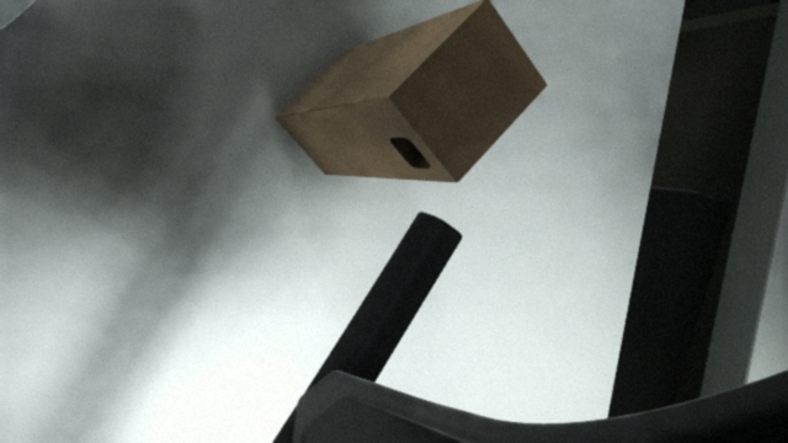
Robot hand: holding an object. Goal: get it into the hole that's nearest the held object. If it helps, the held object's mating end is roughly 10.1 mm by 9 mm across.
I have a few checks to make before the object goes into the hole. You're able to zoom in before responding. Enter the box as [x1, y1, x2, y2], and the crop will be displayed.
[270, 30, 660, 420]
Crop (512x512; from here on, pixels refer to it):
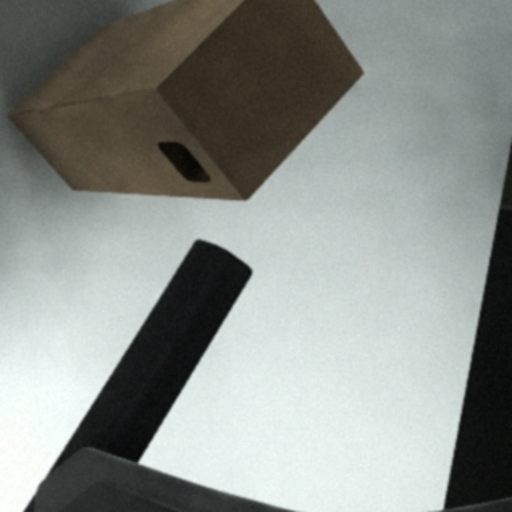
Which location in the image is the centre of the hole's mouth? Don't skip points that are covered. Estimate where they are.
x=184, y=162
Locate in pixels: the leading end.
x=226, y=253
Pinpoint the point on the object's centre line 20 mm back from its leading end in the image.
x=164, y=352
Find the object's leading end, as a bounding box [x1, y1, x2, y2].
[197, 236, 254, 270]
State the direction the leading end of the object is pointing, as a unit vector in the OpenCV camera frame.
[0.53, -0.84, 0.09]
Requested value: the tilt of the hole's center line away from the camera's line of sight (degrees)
70
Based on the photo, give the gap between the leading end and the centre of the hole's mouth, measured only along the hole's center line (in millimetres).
10.9
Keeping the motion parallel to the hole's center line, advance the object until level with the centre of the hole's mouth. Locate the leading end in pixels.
x=265, y=209
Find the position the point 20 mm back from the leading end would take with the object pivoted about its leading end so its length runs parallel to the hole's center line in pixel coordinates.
x=149, y=337
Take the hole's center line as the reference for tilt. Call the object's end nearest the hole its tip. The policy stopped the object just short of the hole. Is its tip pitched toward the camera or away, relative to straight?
Its tip is pitched toward the camera.
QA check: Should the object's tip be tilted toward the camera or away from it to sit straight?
The tip should be tilted 10° away from the camera.
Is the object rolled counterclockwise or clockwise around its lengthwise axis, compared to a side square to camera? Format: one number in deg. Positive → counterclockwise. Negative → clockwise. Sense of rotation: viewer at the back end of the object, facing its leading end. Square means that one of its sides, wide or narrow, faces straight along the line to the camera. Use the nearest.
-33
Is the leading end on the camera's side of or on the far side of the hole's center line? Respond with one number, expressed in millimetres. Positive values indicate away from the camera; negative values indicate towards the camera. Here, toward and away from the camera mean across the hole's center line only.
-10.9
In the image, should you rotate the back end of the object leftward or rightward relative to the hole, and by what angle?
Leftward, 11°
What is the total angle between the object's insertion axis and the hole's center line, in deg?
14
